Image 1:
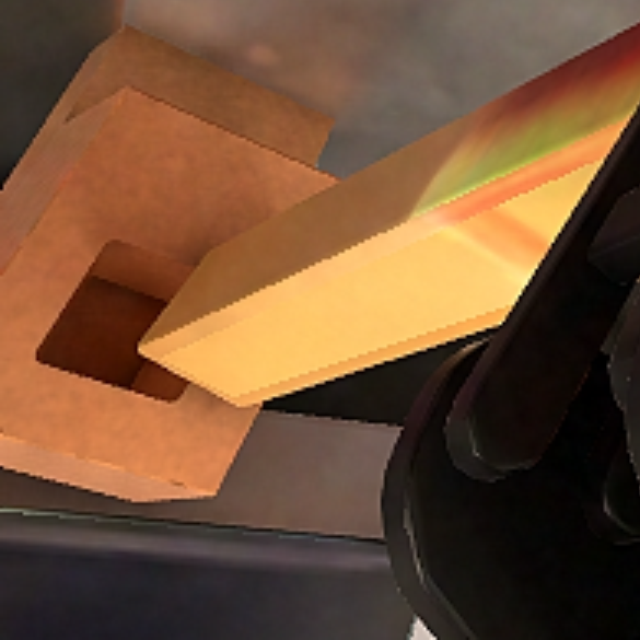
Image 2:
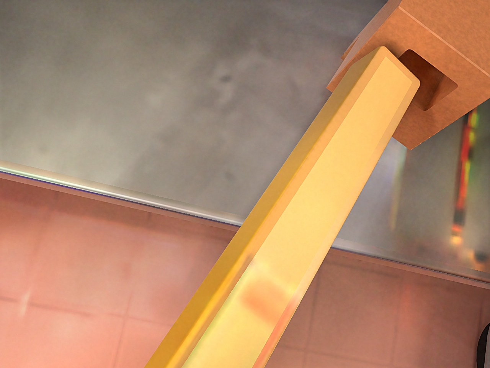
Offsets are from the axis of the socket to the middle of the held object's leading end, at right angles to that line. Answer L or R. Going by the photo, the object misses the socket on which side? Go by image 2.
L
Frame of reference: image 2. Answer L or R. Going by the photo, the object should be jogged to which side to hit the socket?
R
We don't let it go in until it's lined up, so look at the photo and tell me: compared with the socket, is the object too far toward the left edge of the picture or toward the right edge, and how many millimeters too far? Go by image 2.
Toward the left edge, 14.0 mm
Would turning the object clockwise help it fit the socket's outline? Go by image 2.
No.
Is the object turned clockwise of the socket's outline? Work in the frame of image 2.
Yes.
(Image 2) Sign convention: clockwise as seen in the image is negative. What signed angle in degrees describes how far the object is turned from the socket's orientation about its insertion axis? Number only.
-9
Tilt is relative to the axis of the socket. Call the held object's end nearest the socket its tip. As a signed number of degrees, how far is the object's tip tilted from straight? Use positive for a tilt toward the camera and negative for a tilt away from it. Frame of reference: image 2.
+5°
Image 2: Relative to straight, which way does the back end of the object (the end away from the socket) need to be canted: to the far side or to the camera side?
Camera side
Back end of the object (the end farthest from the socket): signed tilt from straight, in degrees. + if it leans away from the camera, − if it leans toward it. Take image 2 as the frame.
5°
